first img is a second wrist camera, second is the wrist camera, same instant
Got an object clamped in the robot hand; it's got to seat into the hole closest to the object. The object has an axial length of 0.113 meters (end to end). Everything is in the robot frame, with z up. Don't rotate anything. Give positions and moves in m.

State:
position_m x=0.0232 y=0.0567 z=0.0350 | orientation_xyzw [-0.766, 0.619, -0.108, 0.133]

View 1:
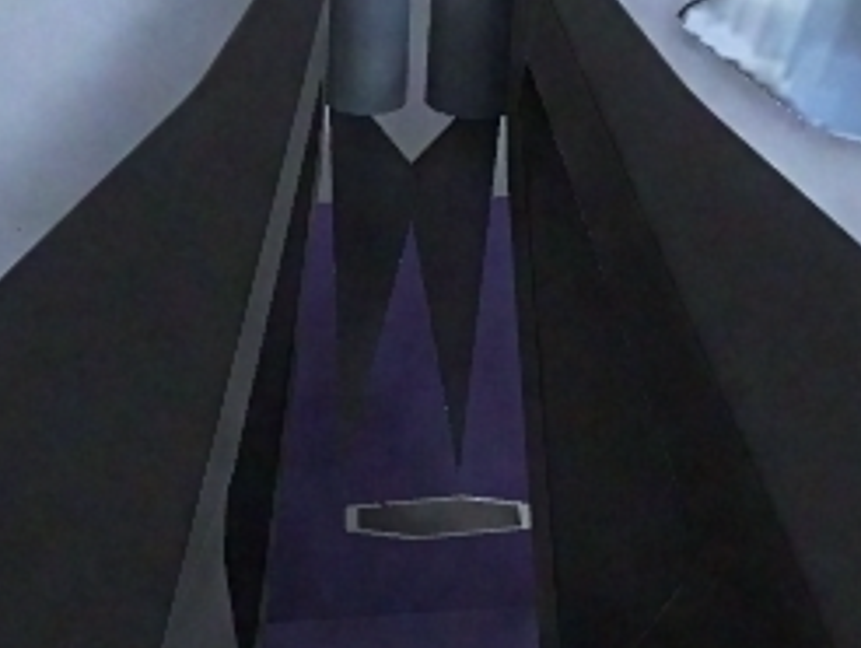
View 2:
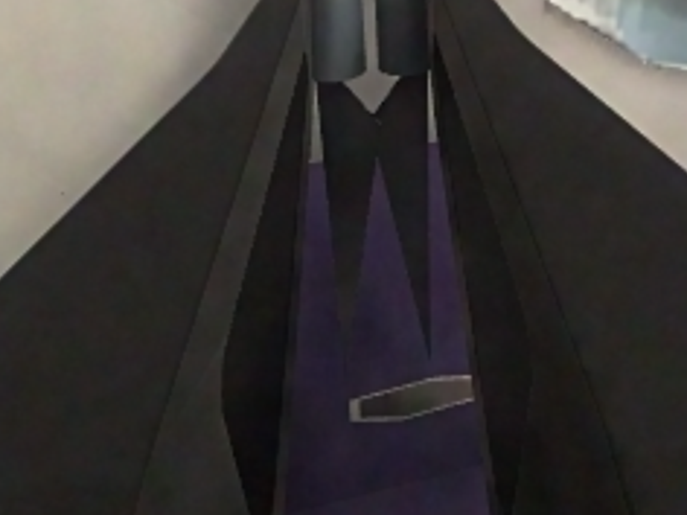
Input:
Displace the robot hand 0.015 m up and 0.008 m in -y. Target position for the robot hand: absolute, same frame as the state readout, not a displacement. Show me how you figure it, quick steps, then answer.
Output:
Now at x=0.0232 y=0.0567 z=0.0350
Move by x=0.0000 y=-0.0080 z=0.0150
x: 0.0232 + 0.0000 = 0.0232
y: 0.0567 - 0.0080 = 0.0487
z: 0.0350 + 0.0150 = 0.0500
So: x=0.0232 y=0.0487 z=0.0500
